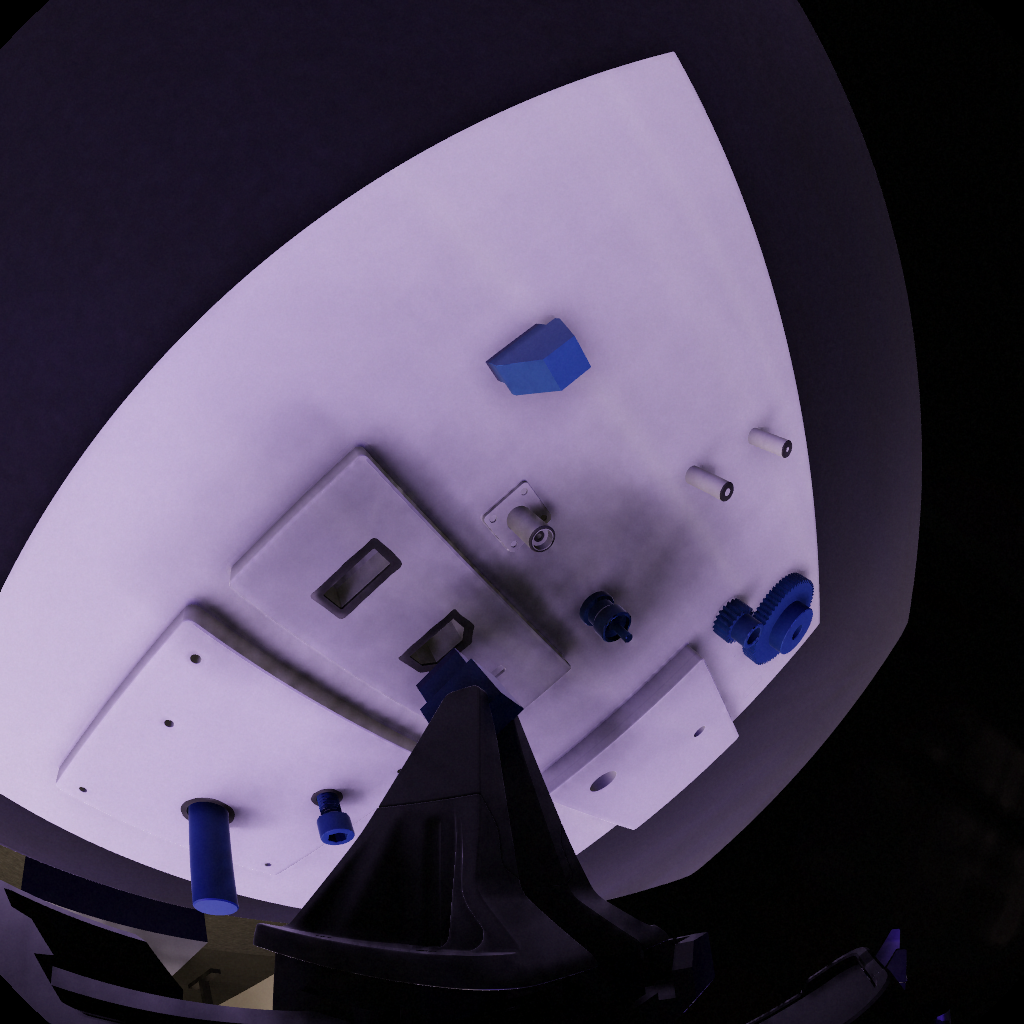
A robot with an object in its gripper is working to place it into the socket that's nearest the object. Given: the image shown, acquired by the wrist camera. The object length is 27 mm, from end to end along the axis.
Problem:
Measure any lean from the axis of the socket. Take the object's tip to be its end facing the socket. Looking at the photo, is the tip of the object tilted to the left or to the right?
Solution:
To the left.

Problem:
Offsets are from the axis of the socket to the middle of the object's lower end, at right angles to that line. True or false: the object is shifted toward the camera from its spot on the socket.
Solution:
False

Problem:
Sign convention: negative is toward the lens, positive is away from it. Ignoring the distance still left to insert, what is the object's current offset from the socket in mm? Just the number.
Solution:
3

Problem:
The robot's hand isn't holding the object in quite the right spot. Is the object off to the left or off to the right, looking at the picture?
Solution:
It's off to the left.

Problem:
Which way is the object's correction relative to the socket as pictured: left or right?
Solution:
Right
